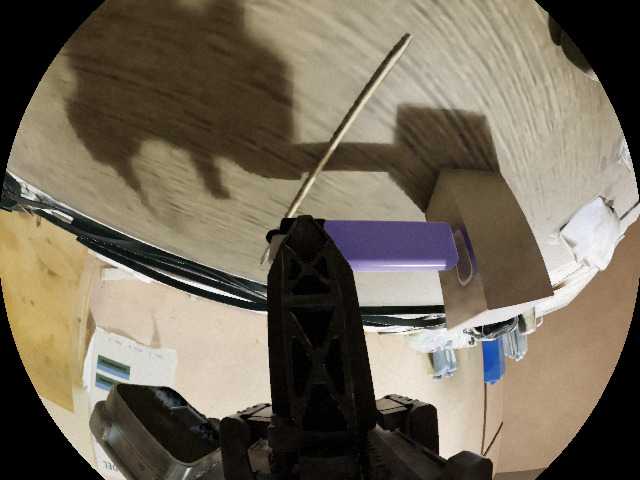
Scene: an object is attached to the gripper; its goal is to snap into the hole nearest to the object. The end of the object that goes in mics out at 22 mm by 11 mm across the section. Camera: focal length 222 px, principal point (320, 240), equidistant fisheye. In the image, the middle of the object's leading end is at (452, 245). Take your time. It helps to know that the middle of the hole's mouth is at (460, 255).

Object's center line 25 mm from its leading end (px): (402, 245)
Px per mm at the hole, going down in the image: 2.3
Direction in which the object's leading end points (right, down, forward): [1.00, 0.01, -0.07]
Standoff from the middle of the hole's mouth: 1.6 mm
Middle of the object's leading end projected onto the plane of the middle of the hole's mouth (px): (455, 245)
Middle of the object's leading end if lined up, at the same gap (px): (457, 255)
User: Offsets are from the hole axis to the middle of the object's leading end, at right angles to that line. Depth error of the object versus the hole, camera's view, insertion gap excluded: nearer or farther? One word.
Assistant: farther
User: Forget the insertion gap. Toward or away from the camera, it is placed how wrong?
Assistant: Too far away from the camera
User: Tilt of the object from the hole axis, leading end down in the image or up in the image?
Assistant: Down
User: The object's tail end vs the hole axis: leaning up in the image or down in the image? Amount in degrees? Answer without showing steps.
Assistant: 2° up
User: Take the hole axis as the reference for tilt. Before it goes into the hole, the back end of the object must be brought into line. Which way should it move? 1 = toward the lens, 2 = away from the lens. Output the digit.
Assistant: 2
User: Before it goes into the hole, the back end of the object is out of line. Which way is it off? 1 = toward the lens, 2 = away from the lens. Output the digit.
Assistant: 1
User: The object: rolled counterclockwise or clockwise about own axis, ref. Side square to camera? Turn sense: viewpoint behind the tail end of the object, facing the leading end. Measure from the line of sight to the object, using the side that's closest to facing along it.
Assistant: Counterclockwise
